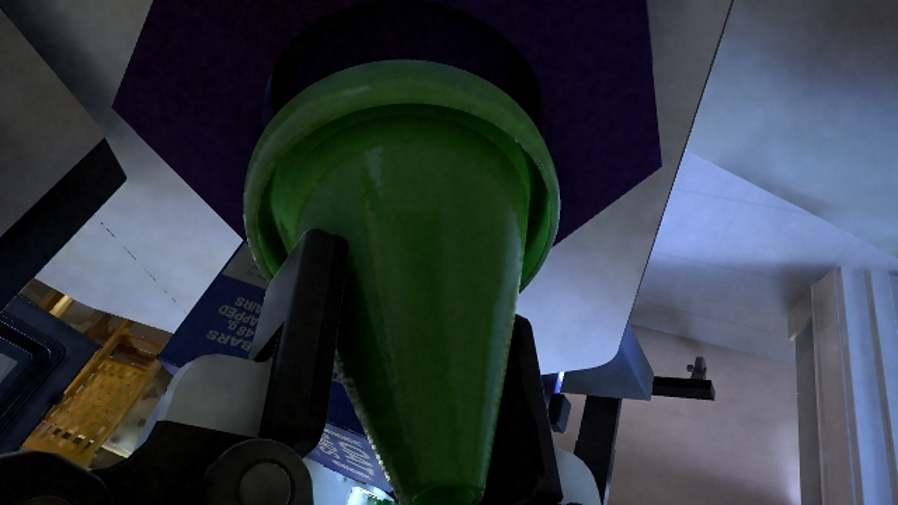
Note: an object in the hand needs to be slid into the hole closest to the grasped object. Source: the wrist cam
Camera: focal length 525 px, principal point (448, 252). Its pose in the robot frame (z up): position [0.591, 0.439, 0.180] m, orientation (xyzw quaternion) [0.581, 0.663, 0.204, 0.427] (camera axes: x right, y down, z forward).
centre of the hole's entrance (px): (407, 140)
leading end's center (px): (404, 204)
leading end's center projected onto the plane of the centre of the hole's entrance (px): (406, 136)
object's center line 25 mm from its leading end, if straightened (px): (402, 287)
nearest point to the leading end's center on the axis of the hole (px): (406, 209)
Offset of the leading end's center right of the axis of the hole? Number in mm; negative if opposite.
-0.3
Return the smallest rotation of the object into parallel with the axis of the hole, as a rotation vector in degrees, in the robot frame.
[6, 7, -2]
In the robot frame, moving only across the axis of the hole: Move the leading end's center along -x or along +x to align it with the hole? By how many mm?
1.4 mm +x
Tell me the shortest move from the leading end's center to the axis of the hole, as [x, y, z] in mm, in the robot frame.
[1.4, 0.2, 0.1]
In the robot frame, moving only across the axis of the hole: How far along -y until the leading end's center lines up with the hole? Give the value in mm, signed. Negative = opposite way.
-0.2
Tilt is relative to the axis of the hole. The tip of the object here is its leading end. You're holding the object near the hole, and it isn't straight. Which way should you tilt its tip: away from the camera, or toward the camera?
toward
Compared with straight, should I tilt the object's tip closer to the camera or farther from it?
Closer to the camera.
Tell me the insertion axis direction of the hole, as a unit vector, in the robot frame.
[0.10, -0.37, -0.92]
